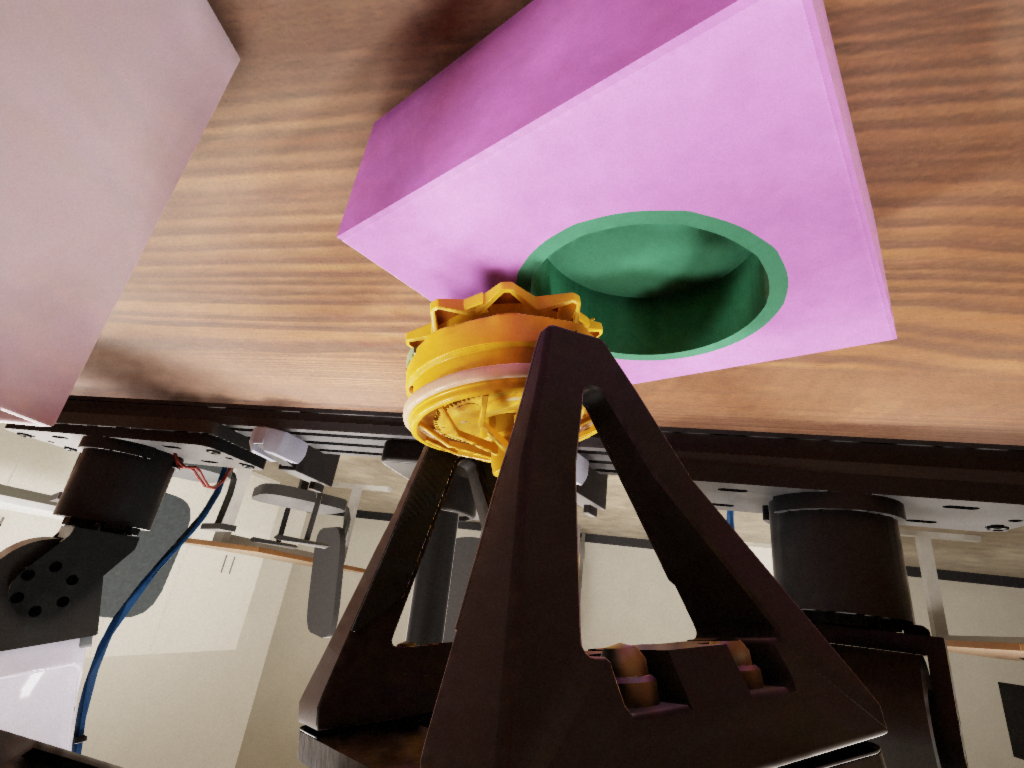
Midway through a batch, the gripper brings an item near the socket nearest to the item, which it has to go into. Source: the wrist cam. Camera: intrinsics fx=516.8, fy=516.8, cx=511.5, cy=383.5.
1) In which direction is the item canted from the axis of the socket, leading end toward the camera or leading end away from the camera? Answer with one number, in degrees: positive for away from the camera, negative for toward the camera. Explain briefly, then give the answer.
If it were straight, the item would be seen about 62° from end-on
It's seen about 61° from end-on
Its tail end leans 62 - 61 = 1° toward the camera, so its leading end points away from the camera
So: 1

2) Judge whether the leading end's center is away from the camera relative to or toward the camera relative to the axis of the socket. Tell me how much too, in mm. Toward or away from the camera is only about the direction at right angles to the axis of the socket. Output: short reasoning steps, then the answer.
Leading end at (504, 337), socket at (643, 301)
Gap along the axis ≈ 7.8 mm
Pushed straight in, it lands at (508, 311)
Its miss has a component of 21.0 px away from the camera
Scale that way ≈ 2.14 px/mm
Offset = 21.0 / 2.14 = 9.8 mm
So: Away, 9.8 mm

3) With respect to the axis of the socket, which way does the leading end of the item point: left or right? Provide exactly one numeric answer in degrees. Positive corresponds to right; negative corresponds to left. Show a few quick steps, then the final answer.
Leading end at (504, 337)
20 mm back along its center line: (509, 408)
If it were straight, that would be at (493, 408)
The difference has a component of 16.2 px right
At about 4.06 px/mm, that's 16.2 / 4.06 = 4.0 mm
Its tail end leans asin(4.0 / 20) = 12° that way, so its leading end points left
So: -12

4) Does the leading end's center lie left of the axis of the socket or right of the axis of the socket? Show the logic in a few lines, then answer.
Leading end at (504, 337), socket at (643, 301)
Gap along the axis ≈ 7.8 mm
Pushed straight in, it lands at (508, 311)
Its miss has a component of 132.9 px left
Scale that way ≈ 3.96 px/mm
Offset = 132.9 / 3.96 = 33.6 mm
So: Left
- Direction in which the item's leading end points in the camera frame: [-0.07, -0.91, 0.41]
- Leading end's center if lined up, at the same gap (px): (642, 329)
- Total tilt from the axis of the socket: 11 degrees
